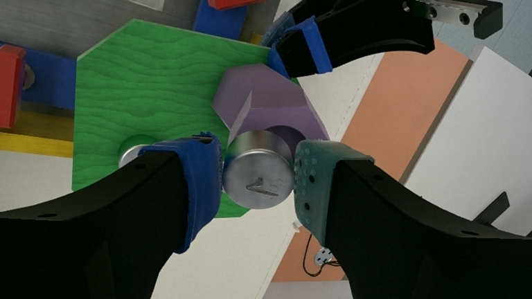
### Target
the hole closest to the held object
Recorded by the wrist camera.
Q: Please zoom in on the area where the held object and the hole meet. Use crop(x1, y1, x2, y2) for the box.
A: crop(160, 30, 350, 220)
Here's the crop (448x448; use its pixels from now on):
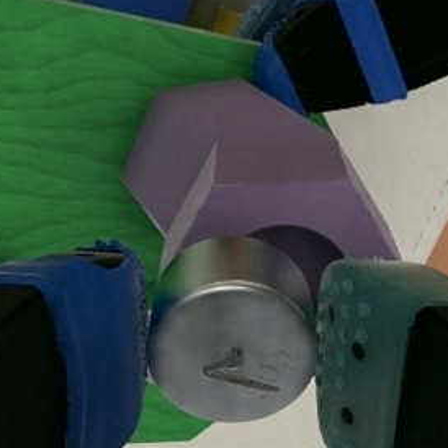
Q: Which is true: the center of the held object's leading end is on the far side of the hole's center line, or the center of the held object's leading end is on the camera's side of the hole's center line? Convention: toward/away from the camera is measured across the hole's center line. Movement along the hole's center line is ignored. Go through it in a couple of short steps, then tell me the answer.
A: Leading end at (232, 304), hole at (283, 287)
Gap along the axis ≈ 21.1 mm
Pushed straight in, it lands at (233, 247)
Its miss has a component of 42.2 px towards the camera
Scale that way ≈ 4.88 px/mm
Offset = 42.2 / 4.88 = 8.6 mm
Answer: camera's side
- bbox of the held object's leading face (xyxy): [154, 233, 310, 368]
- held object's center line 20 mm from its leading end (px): (232, 379)
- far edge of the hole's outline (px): (284, 345)
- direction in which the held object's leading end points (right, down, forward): [-0.02, -0.49, 0.87]
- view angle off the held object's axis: 31°
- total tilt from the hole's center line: 2°
